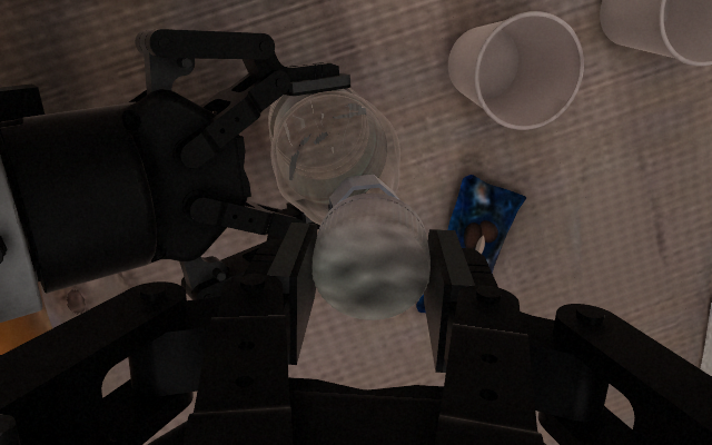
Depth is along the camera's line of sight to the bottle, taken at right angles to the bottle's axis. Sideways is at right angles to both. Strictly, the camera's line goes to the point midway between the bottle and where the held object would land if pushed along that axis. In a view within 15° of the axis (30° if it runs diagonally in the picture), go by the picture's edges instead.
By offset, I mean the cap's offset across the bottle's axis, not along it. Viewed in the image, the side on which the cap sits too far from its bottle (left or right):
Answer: Left
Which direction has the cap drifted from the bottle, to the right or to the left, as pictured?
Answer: It has drifted to the left.
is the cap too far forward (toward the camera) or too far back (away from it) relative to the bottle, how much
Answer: too far forward, 8 mm
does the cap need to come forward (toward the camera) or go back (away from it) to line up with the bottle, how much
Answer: back, 8 mm
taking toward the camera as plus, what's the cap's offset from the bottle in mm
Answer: +8 mm
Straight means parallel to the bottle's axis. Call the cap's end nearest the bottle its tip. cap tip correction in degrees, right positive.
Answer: -13
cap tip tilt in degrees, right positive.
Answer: 13
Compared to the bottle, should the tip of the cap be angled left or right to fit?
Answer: Left.
